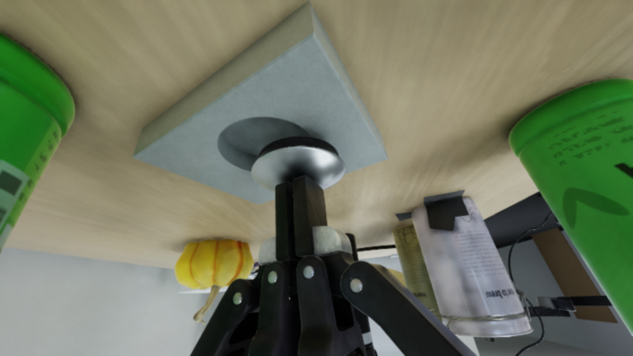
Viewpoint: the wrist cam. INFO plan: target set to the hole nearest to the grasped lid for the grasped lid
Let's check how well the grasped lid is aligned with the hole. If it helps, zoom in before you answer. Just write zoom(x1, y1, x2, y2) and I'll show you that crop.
zoom(140, 0, 430, 290)
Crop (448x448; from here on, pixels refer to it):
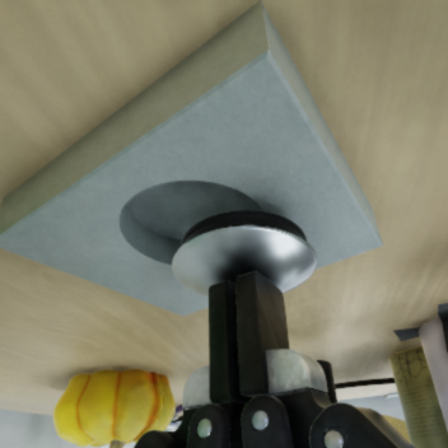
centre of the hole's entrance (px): [197, 232]
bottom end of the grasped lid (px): [245, 250]
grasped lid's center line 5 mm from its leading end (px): [245, 262]
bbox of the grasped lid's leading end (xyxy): [180, 209, 307, 279]
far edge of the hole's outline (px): [202, 267]
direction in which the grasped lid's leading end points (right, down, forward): [-0.08, -0.87, 0.48]
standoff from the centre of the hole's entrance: 9.5 mm
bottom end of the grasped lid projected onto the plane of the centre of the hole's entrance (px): [243, 229]
